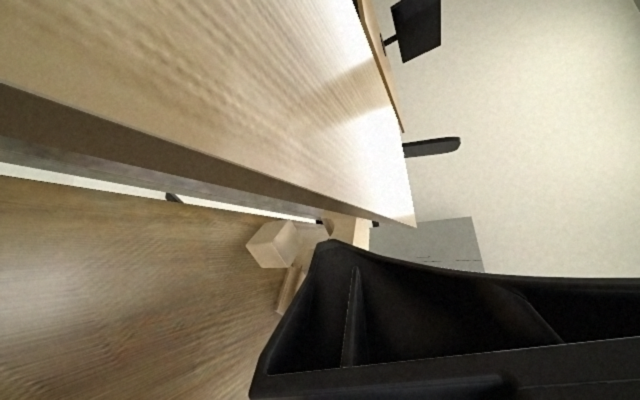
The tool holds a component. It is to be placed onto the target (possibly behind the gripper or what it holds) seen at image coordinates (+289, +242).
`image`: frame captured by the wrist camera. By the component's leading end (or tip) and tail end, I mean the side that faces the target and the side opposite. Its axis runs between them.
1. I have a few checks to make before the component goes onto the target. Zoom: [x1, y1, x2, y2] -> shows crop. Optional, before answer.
[250, 150, 400, 300]
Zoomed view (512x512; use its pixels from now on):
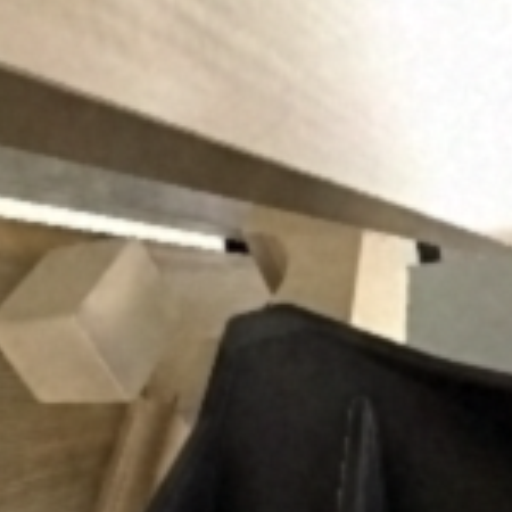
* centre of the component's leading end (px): [248, 335]
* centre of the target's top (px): [135, 316]
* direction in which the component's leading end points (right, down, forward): [-0.89, 0.22, 0.39]
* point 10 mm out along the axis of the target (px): [168, 313]
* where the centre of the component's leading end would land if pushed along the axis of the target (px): [128, 343]
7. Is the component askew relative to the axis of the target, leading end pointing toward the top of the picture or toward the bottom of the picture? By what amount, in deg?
down, 3°
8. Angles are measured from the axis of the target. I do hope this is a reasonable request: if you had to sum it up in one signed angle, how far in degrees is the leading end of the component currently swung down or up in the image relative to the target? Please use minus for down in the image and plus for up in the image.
-3°
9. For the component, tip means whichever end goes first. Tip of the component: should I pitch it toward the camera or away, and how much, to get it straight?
Away, 5°
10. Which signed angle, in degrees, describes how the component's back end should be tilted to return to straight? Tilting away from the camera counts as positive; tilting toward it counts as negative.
-5°
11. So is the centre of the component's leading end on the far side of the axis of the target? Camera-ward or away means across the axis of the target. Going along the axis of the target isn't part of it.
no
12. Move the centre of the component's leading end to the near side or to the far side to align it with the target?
far side
